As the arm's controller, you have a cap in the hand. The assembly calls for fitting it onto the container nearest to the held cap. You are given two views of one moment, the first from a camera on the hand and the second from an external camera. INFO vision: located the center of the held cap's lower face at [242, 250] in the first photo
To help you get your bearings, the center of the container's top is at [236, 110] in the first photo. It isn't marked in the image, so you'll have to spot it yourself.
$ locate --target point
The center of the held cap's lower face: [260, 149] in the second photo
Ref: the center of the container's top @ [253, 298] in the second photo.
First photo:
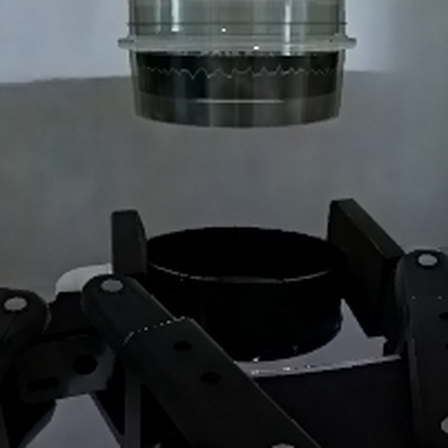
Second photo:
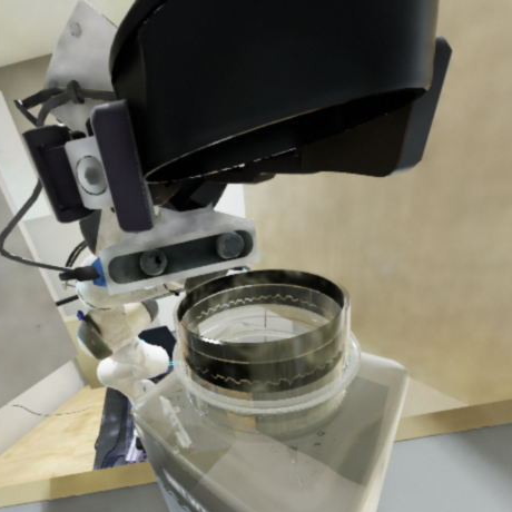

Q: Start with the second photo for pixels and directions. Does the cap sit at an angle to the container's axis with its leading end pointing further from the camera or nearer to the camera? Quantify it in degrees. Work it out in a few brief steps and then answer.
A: If it were straight, the cap would be seen about 91° from end-on
It's seen about 96° from end-on
Its back end leans 96 - 91 = 5° further from the camera, so its leading end points nearer to the camera
=> 5 deg nearer
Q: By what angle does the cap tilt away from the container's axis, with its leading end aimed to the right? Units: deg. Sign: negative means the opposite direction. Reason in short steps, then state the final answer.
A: Leading end at [260, 149]
10 mm back along its center line: [254, 93]
If it were straight, that would be at [257, 91]
The difference has a component of 3.1 px to the left
At about 5.36 px/mm, that's 3.1 / 5.36 = 0.6 mm
Its back end leans asin(0.6 / 10) = 3° that way, so its leading end points to the right
=> +3
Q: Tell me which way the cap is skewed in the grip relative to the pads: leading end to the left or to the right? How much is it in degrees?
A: 2 deg right
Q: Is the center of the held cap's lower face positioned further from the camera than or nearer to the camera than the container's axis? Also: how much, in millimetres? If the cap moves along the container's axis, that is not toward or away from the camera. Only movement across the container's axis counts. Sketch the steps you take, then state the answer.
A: The second photo: leading end at [260, 149], container at [253, 298]
The first photo: leading end at [242, 250], container at [236, 110]
Let g be the gap along the axis, d the offset away from the second photo's camera, and s the offset to the right in the second photo
s ≈ 4.2 mm
In the second photo it looks 31.9 mm out along the axis: 0.9 g + 0.43 d - 0.01 s = 31.9
In the first photo it looks 2.1 mm across the axis (right is positive): 0.53 d + 0.85 s = 2.1
Solving: g = 36.8 mm, d = -2.8 mm
=> 2.8 mm nearer
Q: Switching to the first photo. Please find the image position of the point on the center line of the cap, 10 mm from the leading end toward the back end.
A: [240, 287]
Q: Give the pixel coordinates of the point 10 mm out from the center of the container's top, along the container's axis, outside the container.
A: [236, 152]
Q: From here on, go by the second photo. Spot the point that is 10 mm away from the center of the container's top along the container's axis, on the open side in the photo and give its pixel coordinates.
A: [250, 265]
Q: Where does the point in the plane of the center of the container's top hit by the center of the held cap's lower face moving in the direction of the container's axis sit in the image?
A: [268, 300]
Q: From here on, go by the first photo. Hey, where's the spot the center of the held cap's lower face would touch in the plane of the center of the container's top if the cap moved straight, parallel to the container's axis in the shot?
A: [245, 108]
